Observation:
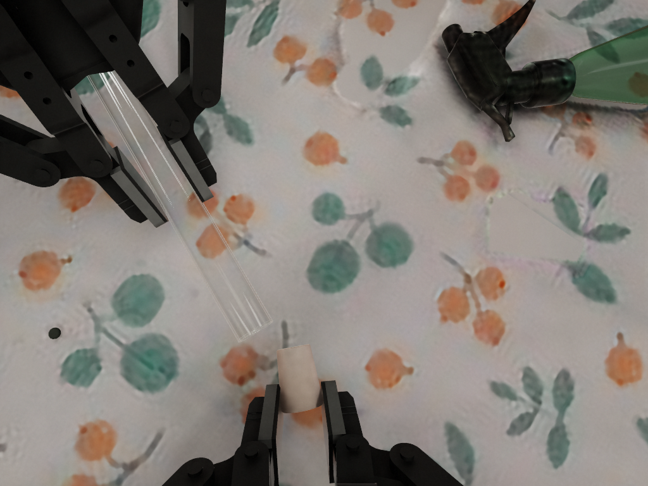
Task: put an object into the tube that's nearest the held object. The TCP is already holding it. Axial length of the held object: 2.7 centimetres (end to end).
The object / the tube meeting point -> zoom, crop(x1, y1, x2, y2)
crop(200, 290, 370, 460)
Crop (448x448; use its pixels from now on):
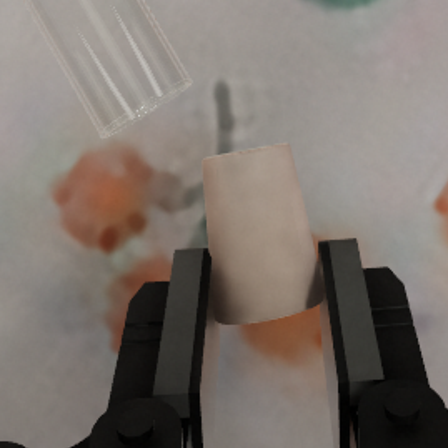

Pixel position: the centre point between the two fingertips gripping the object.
(269, 314)

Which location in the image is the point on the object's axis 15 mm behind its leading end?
(259, 237)

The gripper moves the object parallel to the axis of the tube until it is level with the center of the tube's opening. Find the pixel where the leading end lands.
(200, 74)

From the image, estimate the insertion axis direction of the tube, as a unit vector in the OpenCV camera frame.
[-0.53, -0.83, 0.16]

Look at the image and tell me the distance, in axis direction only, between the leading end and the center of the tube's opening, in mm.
15.7

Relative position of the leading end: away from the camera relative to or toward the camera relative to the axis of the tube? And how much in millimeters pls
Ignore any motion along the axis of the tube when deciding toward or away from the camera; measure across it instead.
Unclear from this view: somewhere between 14.0 mm toward and 8.0 mm away. I'd look again from closer, or from another side.

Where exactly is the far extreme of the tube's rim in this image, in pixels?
(150, 111)

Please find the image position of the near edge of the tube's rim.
(145, 109)

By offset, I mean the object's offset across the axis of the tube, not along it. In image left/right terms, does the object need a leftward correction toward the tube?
Yes

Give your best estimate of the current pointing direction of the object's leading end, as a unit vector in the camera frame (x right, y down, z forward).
[-0.18, -0.96, 0.23]

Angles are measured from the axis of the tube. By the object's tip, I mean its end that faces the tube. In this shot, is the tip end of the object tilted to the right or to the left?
It's tilted to the right.

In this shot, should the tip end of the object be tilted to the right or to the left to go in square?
It should be tilted to the left.

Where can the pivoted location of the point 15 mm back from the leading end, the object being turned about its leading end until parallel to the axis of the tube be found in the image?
(290, 225)

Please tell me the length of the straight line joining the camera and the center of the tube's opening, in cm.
19.7 cm

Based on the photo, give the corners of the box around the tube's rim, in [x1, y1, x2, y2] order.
[107, 85, 187, 135]

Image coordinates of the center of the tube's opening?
(148, 110)

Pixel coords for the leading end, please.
(245, 150)

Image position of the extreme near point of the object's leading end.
(247, 150)
